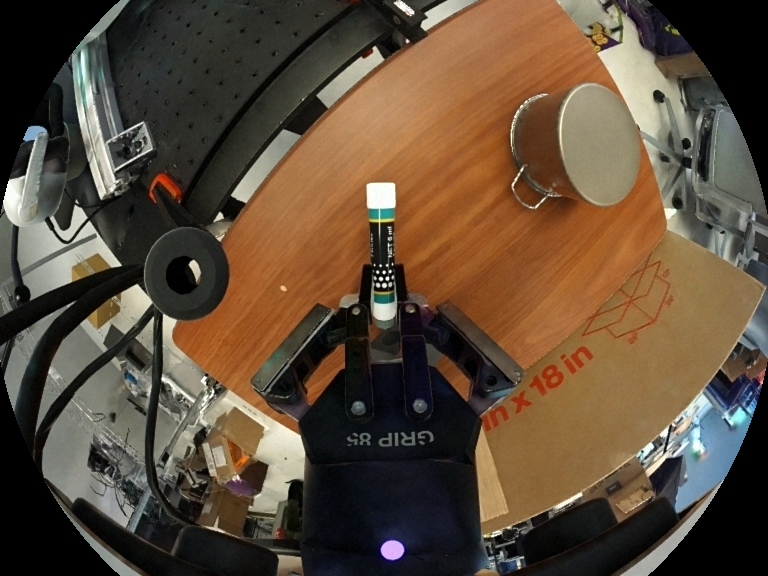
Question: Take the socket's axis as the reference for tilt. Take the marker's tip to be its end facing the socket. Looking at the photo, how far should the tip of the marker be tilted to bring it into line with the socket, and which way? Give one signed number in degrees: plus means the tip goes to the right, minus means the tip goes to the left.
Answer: 20.5°
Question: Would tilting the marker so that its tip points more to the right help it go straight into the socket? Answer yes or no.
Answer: yes
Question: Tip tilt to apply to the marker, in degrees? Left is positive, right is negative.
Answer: -20.5°
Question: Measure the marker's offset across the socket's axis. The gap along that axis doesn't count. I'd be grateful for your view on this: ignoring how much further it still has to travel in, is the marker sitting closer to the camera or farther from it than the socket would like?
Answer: closer
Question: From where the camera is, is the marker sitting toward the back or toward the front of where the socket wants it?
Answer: front
